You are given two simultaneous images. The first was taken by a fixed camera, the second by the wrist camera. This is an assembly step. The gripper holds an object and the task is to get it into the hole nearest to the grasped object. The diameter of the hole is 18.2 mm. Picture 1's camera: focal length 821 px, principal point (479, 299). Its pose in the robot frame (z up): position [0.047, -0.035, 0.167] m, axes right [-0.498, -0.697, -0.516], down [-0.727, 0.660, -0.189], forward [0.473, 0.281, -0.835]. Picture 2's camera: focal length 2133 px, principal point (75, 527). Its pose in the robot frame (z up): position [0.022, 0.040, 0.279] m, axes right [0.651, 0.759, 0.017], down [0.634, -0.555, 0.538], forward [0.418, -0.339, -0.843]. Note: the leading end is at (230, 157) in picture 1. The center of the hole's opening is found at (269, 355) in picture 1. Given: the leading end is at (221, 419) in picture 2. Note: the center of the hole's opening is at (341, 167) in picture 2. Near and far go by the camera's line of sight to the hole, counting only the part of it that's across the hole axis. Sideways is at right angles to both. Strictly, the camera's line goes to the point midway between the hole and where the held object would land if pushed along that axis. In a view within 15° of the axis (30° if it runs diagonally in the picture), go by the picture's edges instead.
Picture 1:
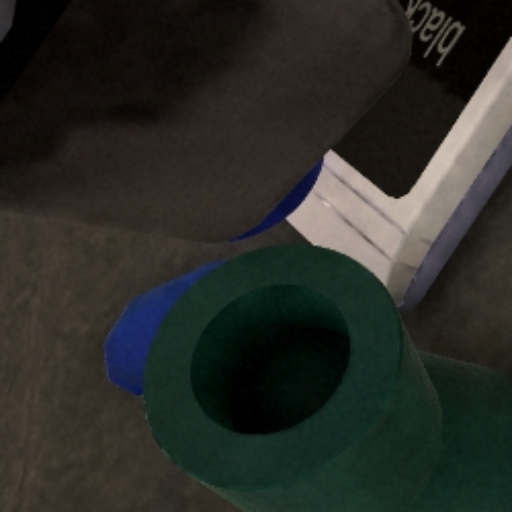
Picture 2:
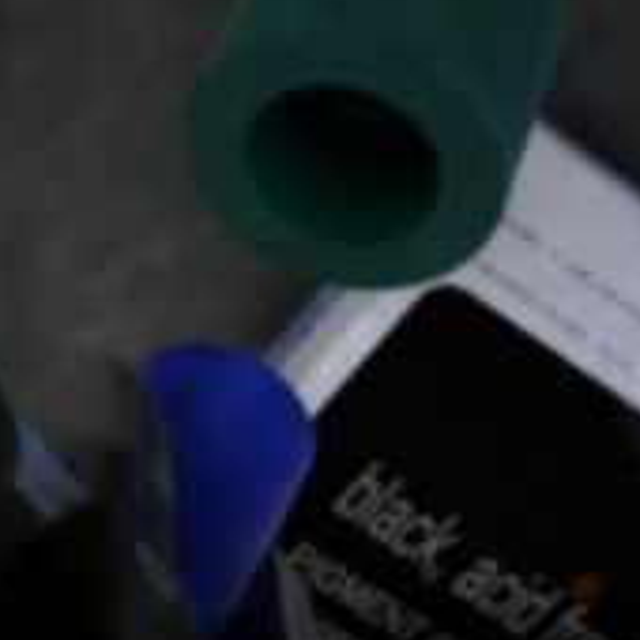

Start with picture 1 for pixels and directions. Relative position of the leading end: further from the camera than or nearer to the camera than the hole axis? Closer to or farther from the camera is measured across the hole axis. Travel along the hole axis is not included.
Further
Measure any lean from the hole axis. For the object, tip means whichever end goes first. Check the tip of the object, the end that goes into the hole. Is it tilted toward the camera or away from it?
Away from it
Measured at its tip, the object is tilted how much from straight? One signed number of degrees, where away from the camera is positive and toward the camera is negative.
+6°
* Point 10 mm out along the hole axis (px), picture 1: (234, 314)
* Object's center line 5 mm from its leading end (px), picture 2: (200, 456)
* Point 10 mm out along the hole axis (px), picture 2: (310, 241)
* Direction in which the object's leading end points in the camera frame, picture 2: [0.40, -0.66, 0.64]
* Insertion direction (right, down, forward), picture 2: [0.34, -0.73, 0.59]
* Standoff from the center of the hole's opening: 25.1 mm
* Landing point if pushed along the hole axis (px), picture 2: (302, 228)
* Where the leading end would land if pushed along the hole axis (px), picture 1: (317, 294)
